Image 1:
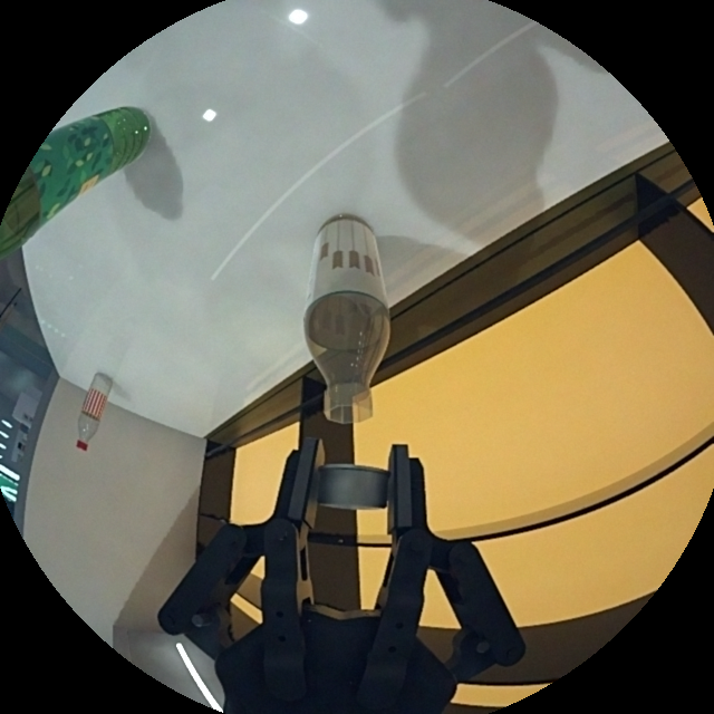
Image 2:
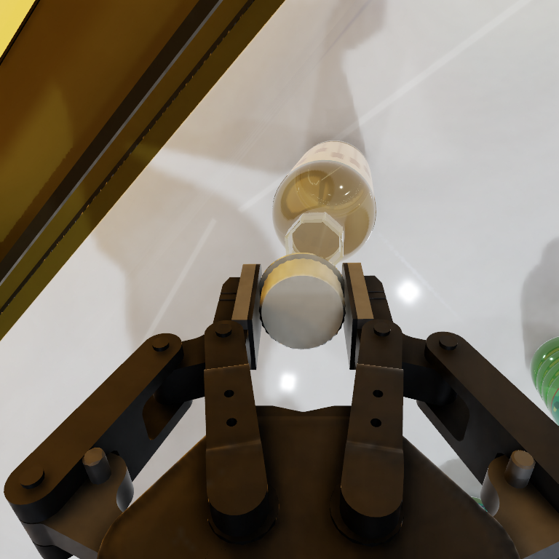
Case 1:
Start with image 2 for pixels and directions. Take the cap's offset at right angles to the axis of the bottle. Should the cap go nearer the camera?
Yes
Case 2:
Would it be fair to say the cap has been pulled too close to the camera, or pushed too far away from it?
pushed
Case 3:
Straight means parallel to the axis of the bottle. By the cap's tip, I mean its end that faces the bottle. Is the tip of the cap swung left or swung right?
It's swung left.
